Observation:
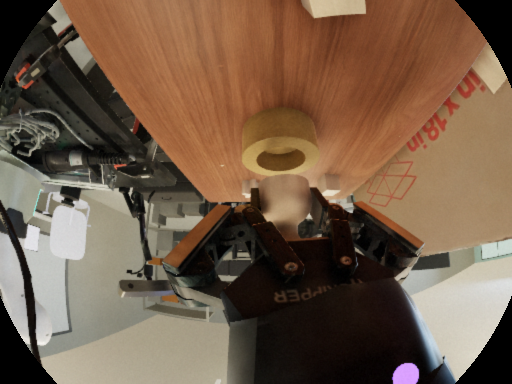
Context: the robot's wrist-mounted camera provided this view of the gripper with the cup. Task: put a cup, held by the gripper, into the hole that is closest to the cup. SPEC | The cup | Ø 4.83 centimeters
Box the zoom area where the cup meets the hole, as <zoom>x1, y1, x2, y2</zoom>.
<zoom>170, 90, 350, 270</zoom>
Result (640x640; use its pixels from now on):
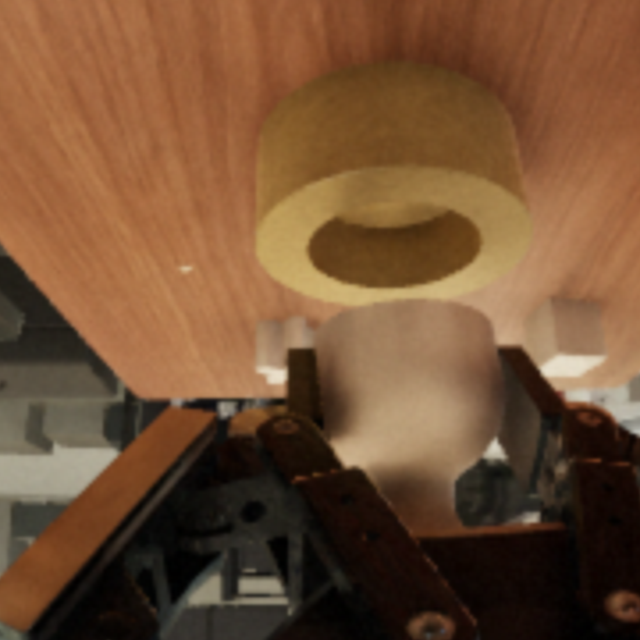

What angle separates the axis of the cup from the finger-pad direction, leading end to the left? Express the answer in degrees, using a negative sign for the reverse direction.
-0.4

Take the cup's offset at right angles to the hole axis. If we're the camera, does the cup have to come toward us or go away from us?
away from us

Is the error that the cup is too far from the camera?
No

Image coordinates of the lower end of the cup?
(403, 336)

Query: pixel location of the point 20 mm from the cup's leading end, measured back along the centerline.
(408, 412)

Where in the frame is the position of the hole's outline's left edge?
(307, 256)

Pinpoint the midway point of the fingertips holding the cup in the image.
(402, 377)

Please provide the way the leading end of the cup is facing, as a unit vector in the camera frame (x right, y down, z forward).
[-0.01, -0.94, 0.34]

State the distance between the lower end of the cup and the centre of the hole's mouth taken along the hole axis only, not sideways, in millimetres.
32.2

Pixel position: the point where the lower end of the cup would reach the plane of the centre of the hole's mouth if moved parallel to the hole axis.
(395, 228)

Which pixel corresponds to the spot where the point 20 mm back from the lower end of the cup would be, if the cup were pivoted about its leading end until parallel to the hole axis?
(407, 413)
